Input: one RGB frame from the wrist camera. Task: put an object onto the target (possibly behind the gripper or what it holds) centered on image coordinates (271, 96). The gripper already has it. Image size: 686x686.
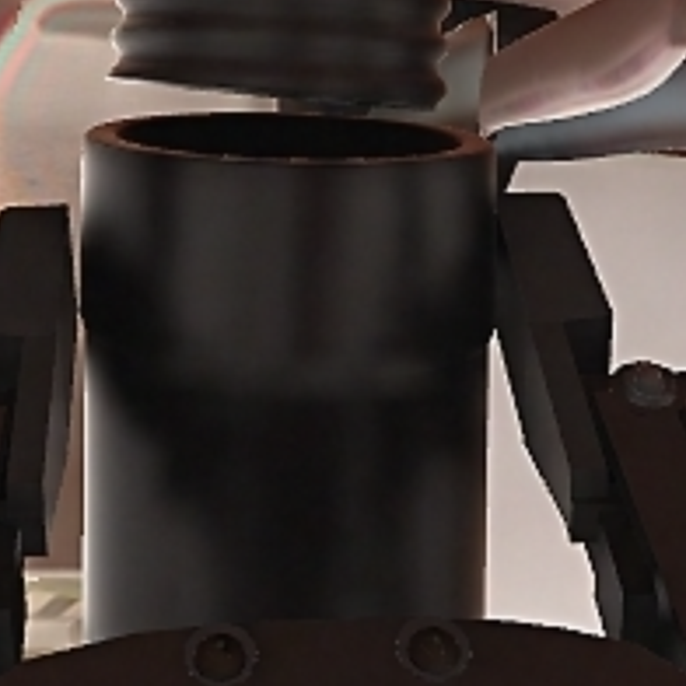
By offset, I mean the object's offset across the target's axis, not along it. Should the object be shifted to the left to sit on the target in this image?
Yes

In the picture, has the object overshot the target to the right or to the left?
It has overshot to the right.

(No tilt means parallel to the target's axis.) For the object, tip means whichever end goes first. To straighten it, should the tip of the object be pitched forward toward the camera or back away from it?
The tip should be pitched back away from the camera.

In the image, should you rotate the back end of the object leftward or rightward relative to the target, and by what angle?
Leftward, 4°
